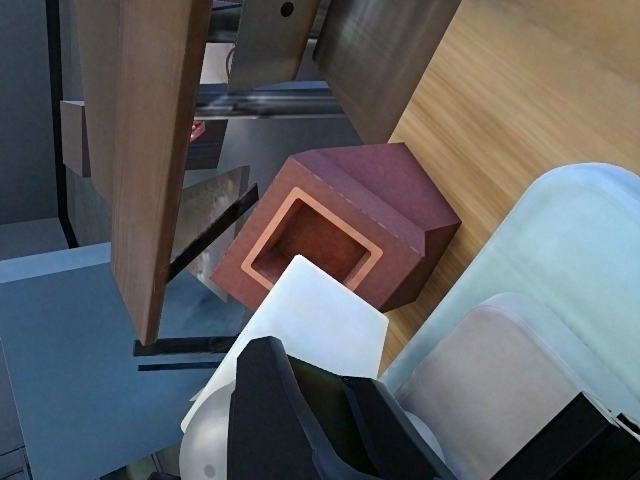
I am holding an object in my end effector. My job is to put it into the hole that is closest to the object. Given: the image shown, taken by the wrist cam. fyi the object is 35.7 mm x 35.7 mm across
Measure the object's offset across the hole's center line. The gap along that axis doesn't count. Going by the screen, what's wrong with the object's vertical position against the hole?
It's low

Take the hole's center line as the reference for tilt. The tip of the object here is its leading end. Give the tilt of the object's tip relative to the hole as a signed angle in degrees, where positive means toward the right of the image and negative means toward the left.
-4.0°

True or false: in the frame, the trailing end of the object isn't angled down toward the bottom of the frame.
True

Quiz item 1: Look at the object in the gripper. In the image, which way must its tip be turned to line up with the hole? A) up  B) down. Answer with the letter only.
A

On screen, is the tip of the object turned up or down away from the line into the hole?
down

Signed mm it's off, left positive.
-10 mm

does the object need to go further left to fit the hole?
yes
